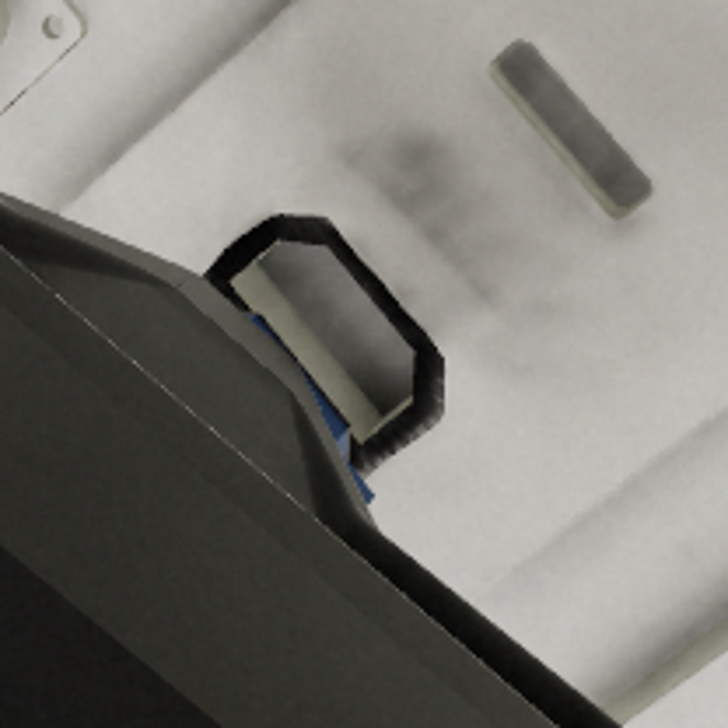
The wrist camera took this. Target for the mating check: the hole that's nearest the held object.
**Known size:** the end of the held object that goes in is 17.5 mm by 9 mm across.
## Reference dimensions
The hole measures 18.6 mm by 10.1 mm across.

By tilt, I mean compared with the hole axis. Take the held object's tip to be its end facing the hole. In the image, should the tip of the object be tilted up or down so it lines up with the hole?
up
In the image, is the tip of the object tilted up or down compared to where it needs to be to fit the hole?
down
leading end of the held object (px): [264, 403]
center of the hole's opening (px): [330, 332]
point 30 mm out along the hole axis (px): [219, 437]
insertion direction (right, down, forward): [0.35, -0.07, 0.93]
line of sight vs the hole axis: 23 deg
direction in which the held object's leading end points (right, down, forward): [0.29, 0.02, 0.96]
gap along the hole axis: 0.0207 m
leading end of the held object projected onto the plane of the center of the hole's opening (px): [337, 334]
